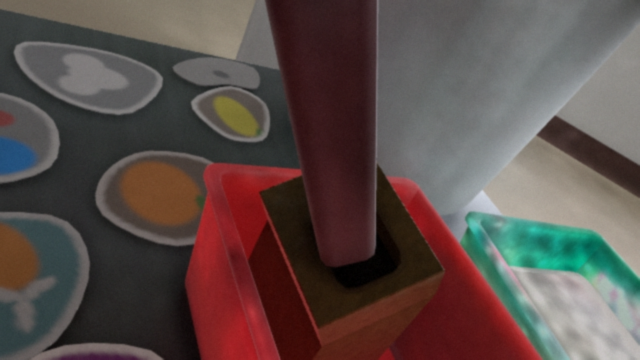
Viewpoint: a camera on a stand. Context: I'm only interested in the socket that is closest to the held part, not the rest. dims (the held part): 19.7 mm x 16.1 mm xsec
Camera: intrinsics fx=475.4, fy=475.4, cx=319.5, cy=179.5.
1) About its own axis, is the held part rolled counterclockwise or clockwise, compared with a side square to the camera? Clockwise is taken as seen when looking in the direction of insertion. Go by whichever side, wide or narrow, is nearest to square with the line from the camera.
counterclockwise
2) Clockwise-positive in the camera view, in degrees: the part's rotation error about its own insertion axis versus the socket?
11°
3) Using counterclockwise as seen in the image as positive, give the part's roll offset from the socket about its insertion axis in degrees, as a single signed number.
-11
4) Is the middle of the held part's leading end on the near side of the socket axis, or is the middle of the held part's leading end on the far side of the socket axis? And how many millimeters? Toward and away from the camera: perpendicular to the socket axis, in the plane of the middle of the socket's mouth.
far side, 3.2 mm
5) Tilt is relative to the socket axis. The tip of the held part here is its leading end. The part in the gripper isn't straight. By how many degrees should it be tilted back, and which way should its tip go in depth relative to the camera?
2°, tip away from the camera
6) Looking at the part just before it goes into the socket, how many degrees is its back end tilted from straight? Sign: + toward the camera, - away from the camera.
-2°
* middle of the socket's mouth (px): [357, 243]
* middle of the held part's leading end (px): [342, 233]
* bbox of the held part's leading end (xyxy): [311, 202, 375, 266]
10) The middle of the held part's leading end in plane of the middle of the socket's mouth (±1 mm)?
yes
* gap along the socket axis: 0.5 mm
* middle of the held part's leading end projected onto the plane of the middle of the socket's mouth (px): [342, 234]
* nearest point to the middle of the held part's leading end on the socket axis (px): [357, 243]
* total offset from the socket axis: 5.2 mm
